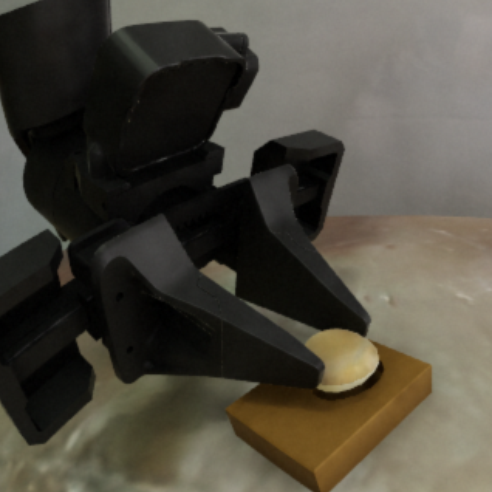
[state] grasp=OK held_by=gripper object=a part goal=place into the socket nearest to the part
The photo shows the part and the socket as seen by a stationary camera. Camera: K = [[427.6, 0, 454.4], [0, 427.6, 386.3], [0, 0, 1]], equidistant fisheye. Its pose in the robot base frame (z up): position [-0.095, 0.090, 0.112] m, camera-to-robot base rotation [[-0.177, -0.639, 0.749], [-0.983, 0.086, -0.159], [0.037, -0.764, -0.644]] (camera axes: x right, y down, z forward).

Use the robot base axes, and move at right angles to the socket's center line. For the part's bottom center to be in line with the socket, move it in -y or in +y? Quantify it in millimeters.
0.3 mm -y
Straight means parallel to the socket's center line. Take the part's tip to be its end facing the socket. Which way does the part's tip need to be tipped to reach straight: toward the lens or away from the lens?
Toward the lens, by 5°.
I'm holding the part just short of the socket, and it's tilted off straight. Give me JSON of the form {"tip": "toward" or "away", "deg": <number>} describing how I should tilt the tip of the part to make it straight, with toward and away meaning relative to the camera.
{"tip": "toward", "deg": 5}
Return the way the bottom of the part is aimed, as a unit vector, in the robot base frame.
[0.07, 0.12, -0.99]
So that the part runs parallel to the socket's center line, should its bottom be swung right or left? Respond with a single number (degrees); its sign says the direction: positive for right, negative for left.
7
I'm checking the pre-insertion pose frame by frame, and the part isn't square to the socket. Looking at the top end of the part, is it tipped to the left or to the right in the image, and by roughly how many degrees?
To the right, about 7°
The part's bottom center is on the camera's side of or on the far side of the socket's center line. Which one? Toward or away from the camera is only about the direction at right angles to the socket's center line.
camera's side
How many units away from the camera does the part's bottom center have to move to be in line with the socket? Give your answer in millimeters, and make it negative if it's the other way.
6.1
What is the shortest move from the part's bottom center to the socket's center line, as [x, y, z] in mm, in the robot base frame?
[6.1, -0.3, 0.0]
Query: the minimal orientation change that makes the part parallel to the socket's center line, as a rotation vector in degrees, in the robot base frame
[-7, 4, 0]
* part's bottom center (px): x=338, y=368
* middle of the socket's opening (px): x=342, y=372
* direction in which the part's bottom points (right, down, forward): [-0.17, 0.72, 0.67]
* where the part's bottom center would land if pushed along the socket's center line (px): x=340, y=382
